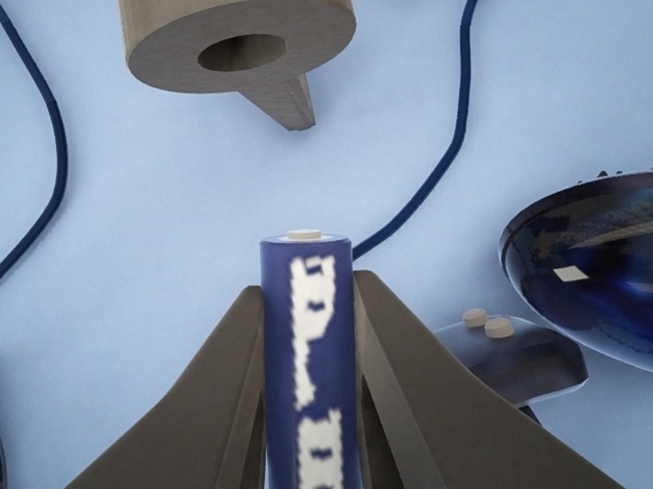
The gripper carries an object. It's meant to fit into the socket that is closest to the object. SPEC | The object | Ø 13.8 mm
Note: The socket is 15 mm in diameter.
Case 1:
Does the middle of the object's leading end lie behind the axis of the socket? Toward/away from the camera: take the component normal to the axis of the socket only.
No
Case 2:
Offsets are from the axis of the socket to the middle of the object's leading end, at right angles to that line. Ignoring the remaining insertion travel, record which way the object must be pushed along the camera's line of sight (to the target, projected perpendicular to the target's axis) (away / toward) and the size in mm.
Away, 1.2 mm
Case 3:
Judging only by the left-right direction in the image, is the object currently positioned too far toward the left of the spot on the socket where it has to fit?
No
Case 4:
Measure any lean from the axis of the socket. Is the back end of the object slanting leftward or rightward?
It slants leftward.
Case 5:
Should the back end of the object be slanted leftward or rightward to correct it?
It should be slanted rightward.
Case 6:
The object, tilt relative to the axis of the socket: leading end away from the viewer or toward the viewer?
Toward
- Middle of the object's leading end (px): [304, 231]
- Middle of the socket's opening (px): [243, 54]
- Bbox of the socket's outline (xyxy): [197, 33, 288, 71]
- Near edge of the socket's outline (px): [238, 35]
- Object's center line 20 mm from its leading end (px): [309, 365]
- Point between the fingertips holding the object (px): [308, 309]
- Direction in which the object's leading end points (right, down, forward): [-0.04, -1.00, 0.05]
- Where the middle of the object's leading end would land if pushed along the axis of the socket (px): [268, 46]
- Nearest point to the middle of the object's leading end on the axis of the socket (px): [276, 236]
